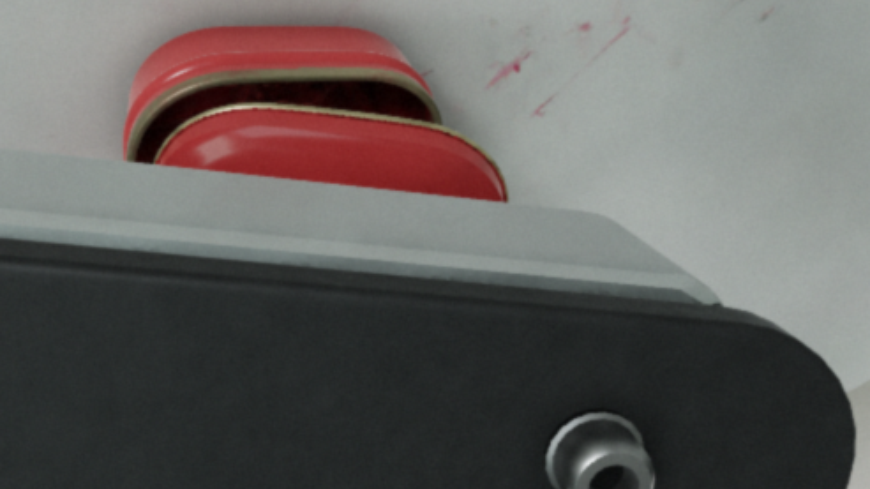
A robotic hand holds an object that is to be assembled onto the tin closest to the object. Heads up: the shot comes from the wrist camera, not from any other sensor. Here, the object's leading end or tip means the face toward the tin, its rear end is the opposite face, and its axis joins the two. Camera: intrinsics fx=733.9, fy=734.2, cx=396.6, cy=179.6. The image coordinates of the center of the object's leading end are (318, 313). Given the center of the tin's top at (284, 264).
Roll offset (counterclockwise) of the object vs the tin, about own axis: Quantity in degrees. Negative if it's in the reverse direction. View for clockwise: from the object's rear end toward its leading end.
0
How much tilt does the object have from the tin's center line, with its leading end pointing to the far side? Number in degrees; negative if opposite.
6
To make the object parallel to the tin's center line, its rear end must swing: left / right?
right
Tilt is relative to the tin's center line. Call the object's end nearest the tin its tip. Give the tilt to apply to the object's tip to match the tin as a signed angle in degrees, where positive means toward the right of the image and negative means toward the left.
-15°
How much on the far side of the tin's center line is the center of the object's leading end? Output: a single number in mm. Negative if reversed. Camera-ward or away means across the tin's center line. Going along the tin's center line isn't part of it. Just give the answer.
1
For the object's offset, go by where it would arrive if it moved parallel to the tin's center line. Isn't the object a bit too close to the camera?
No
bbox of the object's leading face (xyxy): [150, 103, 506, 449]
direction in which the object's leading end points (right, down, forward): [-0.03, -0.63, 0.78]
